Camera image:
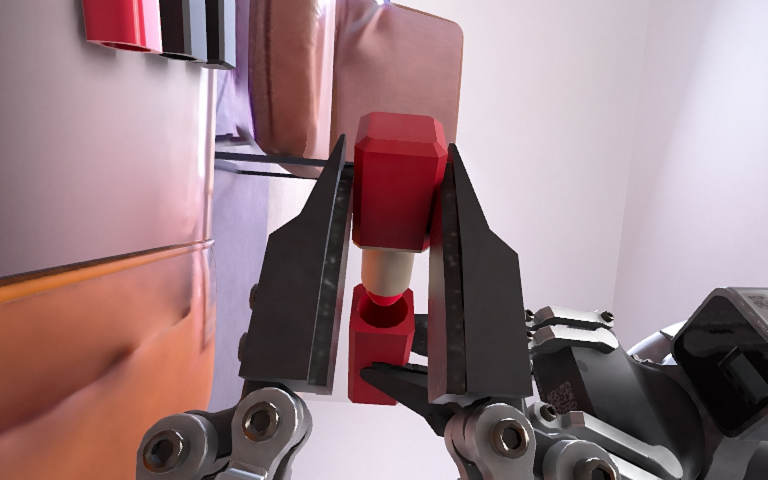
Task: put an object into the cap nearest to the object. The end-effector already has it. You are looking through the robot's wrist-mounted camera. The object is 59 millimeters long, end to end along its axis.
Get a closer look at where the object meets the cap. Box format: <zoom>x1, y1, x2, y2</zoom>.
<zoom>310, 170, 490, 350</zoom>
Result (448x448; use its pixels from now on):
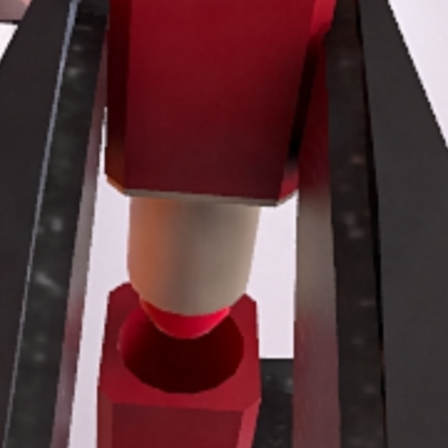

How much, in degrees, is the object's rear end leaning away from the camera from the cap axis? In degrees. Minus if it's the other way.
1

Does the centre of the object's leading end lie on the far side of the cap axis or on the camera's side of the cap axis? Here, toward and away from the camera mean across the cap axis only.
far side

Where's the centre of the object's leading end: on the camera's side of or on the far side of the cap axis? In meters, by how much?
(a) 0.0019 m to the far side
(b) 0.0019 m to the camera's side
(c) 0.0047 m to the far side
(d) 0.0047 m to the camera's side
a

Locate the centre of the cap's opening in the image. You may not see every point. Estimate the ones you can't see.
x=181, y=342

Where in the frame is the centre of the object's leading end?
x=183, y=319

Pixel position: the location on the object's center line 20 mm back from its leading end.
x=195, y=206

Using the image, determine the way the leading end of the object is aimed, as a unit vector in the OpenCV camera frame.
[-0.07, 0.77, 0.63]

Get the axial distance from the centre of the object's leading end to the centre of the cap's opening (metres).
0.0024

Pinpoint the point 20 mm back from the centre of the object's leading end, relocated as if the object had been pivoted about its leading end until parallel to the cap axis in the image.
x=194, y=207

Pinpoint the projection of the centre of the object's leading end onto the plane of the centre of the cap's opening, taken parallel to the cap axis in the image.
x=181, y=331
